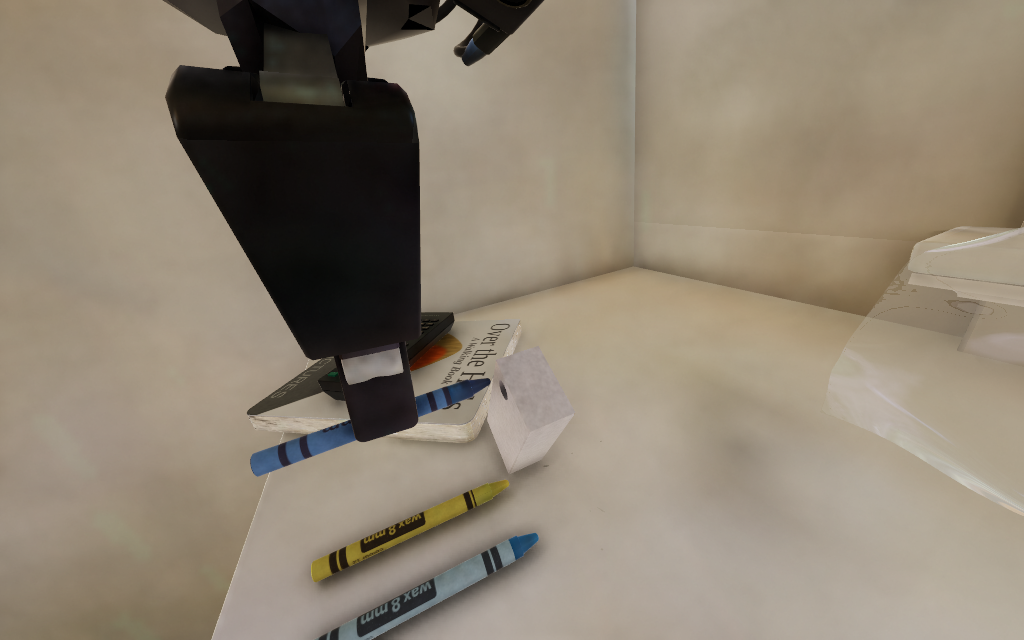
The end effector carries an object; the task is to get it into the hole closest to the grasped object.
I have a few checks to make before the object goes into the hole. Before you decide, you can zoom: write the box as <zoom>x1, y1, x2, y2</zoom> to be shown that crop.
<zoom>410, 320, 510, 420</zoom>
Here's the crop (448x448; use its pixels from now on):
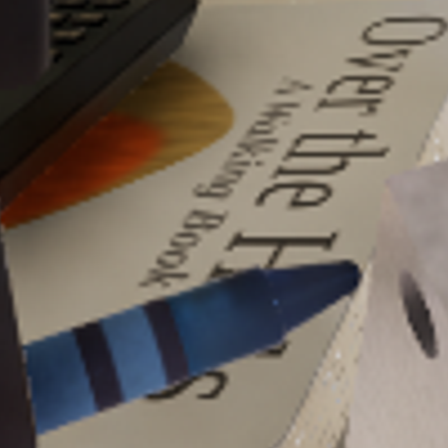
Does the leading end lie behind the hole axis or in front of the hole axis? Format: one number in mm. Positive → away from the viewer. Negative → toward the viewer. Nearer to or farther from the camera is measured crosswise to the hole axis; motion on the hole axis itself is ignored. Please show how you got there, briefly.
Leading end at [360, 271], hole at [418, 314]
Gap along the axis ≈ 3.7 mm
Pushed straight in, it lands at [396, 259]
Its miss has a component of 2.5 px away from the viewer
Scale that way ≈ 2.5 px/mm
Offset = 2.5 / 2.5 = 1.0 mm
So: 1.0
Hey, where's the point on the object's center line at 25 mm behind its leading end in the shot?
[103, 363]
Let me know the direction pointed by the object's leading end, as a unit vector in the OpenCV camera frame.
[0.90, -0.27, 0.34]
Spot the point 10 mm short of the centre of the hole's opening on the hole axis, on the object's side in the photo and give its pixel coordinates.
[319, 350]
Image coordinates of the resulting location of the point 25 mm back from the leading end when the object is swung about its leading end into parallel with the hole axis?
[102, 361]
